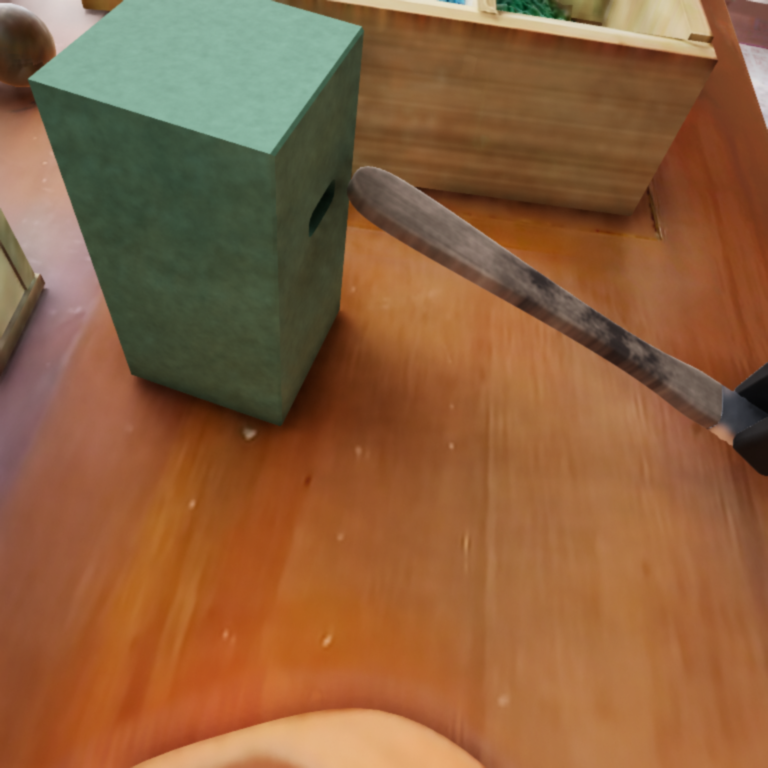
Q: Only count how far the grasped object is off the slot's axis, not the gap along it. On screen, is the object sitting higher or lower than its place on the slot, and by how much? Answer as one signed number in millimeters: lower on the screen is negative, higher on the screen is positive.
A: +7.6 mm

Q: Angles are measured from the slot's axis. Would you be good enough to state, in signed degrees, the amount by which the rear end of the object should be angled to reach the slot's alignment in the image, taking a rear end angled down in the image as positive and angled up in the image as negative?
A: -14°

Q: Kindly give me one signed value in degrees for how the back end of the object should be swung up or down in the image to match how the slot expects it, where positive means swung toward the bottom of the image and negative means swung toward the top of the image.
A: -14°

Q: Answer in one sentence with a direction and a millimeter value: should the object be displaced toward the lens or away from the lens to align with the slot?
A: It should be displaced 5.2 mm toward the lens.

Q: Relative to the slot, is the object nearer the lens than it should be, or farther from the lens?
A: Farther

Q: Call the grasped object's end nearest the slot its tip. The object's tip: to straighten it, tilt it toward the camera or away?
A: Away, by 14°.

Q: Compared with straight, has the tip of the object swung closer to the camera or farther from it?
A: closer

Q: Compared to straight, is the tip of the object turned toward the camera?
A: Yes
